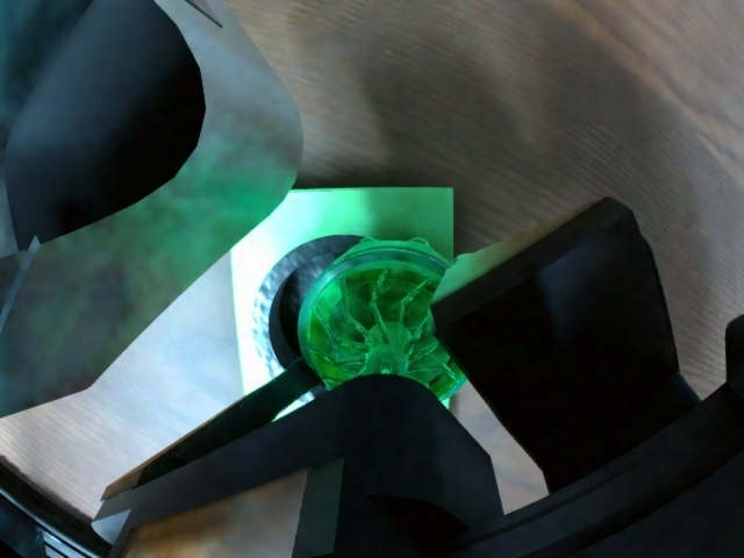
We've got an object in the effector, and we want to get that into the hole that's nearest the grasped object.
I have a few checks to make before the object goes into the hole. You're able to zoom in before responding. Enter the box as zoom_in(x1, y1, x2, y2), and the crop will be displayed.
zoom_in(180, 98, 640, 558)
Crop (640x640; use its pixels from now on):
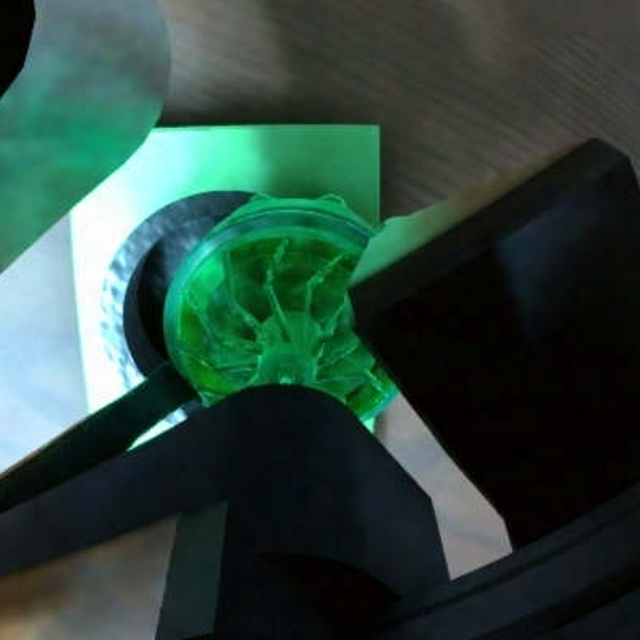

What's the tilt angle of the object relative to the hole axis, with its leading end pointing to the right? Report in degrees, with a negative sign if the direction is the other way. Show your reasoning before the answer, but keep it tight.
Leading end at [296, 293]
30 mm back along its center line: [287, 363]
If it were straight, that would be at [318, 330]
The difference has a component of 29.0 px to the left
At about 5.6 px/mm, that's 29.0 / 5.6 = 5.2 mm
Its rear end leans asin(5.2 / 30) = 10° that way, so its leading end points to the right
Answer: 10

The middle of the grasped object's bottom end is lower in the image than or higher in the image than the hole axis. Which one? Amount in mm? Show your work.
Leading end at [296, 293], hole at [228, 321]
Gap along the axis ≈ 7.3 mm
Pushed straight in, it lands at [293, 286]
Its miss has a component of 33.9 px toward the top of the picture
Scale that way ≈ 3.99 px/mm
Offset = 33.9 / 3.99 = 8.5 mm
Answer: 8.5 mm higher

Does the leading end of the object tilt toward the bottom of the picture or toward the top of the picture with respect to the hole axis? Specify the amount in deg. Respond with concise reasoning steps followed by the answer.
Leading end at [296, 293]
30 mm back along its center line: [287, 363]
If it were straight, that would be at [318, 330]
The difference has a component of 34.2 px toward the bottom of the picture
At about 5.33 px/mm, that's 34.2 / 5.33 = 6.4 mm
Its rear end leans asin(6.4 / 30) = 12° that way, so its leading end points toward the top of the picture
Answer: 12 degrees up
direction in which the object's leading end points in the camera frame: [0.11, -0.35, 0.93]
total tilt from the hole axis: 16 degrees
